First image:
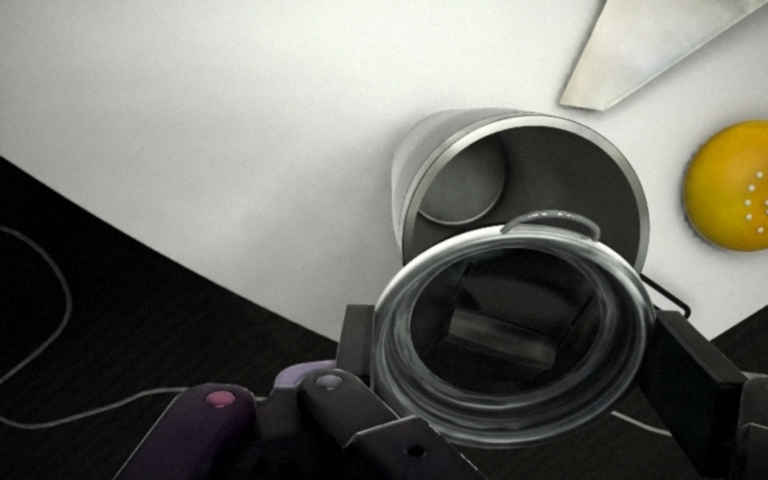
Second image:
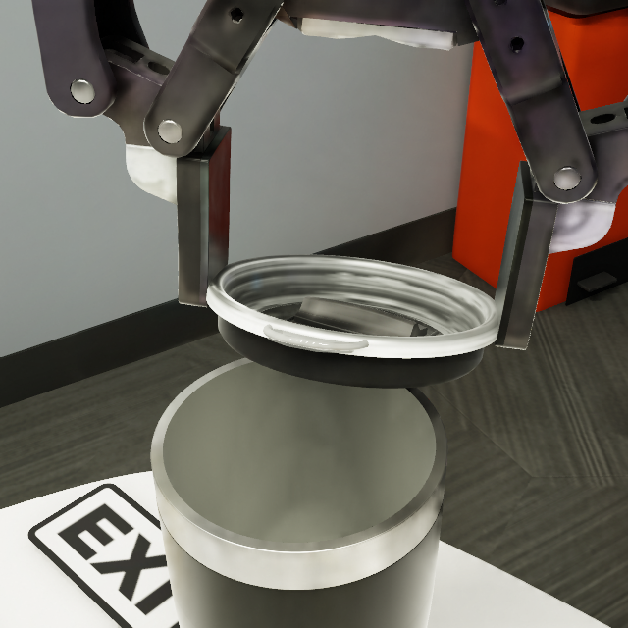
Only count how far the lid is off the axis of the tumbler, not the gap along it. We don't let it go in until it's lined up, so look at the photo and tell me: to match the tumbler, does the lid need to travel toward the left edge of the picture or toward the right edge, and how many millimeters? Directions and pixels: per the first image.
Toward the right edge, 10.0 mm
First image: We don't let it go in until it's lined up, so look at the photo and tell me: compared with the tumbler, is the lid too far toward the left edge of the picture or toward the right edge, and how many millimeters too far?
Toward the left edge, 10.0 mm
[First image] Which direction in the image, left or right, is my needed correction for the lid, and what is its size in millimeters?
Right, 10.0 mm
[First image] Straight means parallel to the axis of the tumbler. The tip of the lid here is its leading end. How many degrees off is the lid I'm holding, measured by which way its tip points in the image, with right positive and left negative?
4°
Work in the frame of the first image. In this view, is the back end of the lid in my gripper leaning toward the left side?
Yes
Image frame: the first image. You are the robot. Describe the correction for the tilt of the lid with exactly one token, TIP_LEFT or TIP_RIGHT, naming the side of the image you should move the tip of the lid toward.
TIP_LEFT
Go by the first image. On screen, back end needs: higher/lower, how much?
Higher, 18°
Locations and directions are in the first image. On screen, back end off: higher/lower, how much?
Lower, 18°
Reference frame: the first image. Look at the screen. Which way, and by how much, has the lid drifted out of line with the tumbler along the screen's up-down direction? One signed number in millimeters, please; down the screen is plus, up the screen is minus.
+17.1 mm
